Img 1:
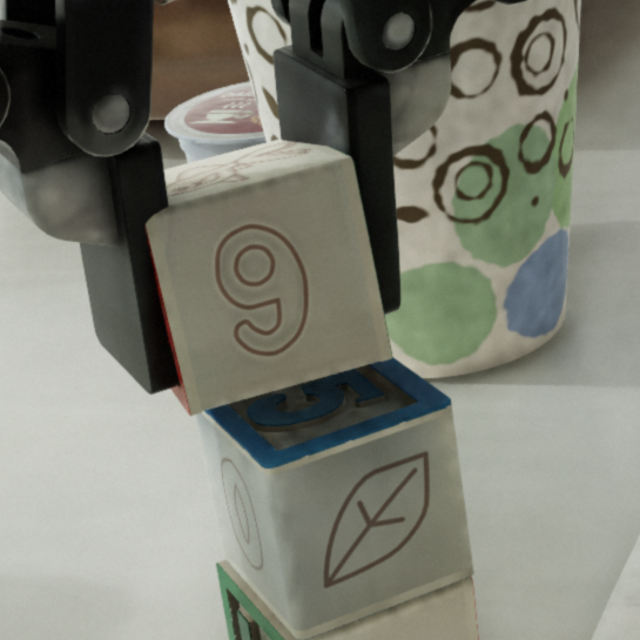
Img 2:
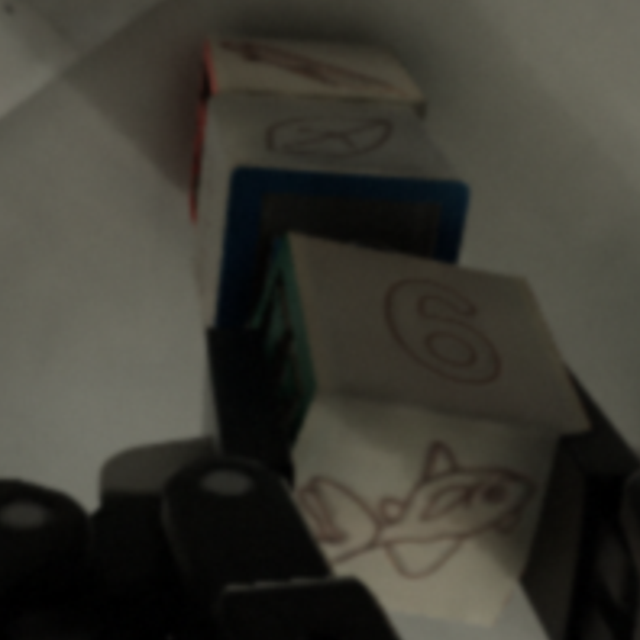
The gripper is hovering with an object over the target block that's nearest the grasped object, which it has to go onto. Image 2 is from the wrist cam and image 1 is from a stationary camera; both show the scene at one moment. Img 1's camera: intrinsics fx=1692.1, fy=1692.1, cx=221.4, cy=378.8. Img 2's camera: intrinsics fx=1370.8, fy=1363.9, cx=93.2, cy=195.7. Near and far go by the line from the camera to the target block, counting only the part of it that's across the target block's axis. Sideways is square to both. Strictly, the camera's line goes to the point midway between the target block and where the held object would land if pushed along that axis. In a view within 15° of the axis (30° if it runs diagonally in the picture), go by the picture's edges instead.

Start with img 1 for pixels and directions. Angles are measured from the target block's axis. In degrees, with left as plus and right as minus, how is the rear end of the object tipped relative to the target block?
+3°

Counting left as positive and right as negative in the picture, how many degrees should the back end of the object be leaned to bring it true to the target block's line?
-3°

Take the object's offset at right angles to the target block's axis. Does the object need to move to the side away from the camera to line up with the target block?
No

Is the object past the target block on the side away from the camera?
Yes

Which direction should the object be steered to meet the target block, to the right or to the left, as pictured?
It should be steered to the right.

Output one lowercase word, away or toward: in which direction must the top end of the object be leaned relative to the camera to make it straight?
toward

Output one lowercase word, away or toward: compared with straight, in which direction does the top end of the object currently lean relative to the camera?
away

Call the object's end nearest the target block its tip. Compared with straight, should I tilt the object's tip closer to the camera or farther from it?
Farther from the camera.
